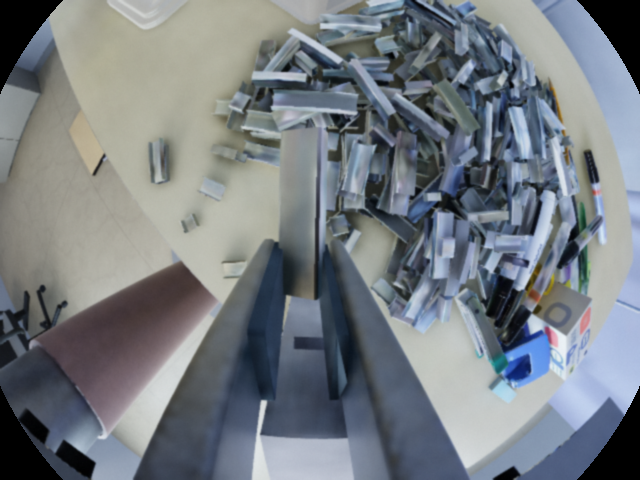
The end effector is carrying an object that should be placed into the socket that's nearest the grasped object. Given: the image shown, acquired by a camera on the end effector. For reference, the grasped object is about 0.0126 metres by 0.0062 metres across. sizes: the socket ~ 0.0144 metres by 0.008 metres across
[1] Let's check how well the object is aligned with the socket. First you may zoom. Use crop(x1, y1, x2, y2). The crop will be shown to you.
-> crop(180, 130, 430, 380)
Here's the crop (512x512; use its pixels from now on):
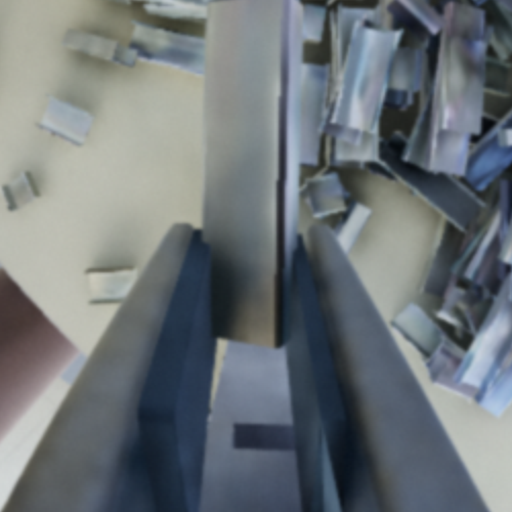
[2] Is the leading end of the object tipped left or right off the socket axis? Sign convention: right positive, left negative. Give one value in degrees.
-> +1
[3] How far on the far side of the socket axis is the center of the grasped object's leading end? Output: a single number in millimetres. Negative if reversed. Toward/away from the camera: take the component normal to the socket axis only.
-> -1.5
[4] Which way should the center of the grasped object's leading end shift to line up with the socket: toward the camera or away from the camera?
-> Away
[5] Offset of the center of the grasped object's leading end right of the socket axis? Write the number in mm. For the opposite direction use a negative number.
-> -4.7
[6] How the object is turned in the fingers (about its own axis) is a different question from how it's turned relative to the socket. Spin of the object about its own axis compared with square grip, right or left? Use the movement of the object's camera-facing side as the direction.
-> Left
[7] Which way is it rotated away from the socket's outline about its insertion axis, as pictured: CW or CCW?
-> CW
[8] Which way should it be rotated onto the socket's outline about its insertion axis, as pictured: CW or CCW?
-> CCW
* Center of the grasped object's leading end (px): (248, 335)
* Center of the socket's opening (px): (275, 436)
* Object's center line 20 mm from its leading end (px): (249, 202)
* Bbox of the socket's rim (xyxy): [230, 422, 319, 450]
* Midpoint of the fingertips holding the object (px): (250, 289)
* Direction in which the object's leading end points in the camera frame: [-0.02, 0.99, 0.15]
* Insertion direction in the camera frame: [-0.04, 0.99, 0.16]
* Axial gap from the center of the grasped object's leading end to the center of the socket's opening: 19.2 mm
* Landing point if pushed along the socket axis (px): (246, 440)
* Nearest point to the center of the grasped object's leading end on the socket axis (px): (279, 332)
